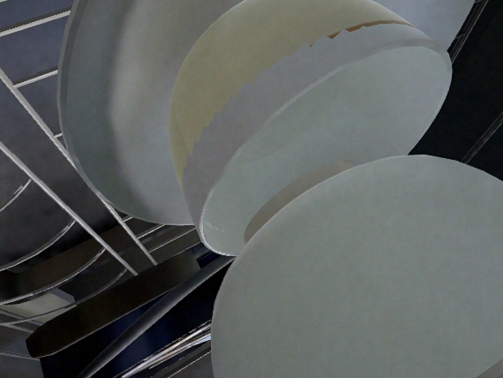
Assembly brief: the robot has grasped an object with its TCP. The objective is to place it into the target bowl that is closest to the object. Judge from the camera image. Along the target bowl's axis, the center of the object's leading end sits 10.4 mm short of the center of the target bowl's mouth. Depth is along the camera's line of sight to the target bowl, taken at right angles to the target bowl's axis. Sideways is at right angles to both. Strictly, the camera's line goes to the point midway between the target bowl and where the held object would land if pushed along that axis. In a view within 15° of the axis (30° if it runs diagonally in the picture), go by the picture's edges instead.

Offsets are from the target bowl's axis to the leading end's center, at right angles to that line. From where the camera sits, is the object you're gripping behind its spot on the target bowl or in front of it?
In front
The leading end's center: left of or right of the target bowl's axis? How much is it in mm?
Left, 16.5 mm
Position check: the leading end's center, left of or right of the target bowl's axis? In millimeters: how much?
Left, 16.5 mm
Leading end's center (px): (303, 207)
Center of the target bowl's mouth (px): (330, 169)
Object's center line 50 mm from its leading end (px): (390, 331)
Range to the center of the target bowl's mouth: 15.2 cm
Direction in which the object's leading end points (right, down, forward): [-0.52, -0.77, 0.37]
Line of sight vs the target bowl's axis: 69°
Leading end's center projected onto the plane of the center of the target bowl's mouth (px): (288, 185)
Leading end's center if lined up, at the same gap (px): (345, 188)
